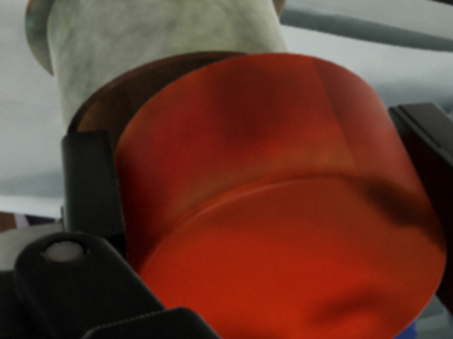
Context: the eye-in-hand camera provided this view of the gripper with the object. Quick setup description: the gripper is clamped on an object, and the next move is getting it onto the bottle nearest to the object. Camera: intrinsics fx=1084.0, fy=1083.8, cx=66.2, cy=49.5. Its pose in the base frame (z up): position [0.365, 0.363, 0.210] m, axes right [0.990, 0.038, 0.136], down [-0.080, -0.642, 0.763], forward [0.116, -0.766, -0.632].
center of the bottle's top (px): (185, 129)
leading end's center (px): (251, 161)
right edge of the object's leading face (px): (390, 125)
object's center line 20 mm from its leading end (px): (282, 262)
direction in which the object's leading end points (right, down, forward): [-0.08, -0.62, 0.78]
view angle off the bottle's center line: 56 deg
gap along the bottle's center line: 7 mm
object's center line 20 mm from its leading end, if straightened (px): (285, 279)
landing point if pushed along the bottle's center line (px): (239, 121)
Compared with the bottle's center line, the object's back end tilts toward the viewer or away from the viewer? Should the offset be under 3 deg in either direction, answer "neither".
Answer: toward
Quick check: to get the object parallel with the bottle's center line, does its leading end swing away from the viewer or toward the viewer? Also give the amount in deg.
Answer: toward, 13 deg
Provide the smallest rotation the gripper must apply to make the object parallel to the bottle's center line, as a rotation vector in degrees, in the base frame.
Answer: [12, 3, 0]
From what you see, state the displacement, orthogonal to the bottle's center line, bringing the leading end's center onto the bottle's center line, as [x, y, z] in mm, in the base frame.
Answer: [-8.5, -0.6, 0.0]
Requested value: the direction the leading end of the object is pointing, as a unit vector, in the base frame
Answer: [0.06, -0.21, -0.98]
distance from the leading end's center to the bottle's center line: 9 mm
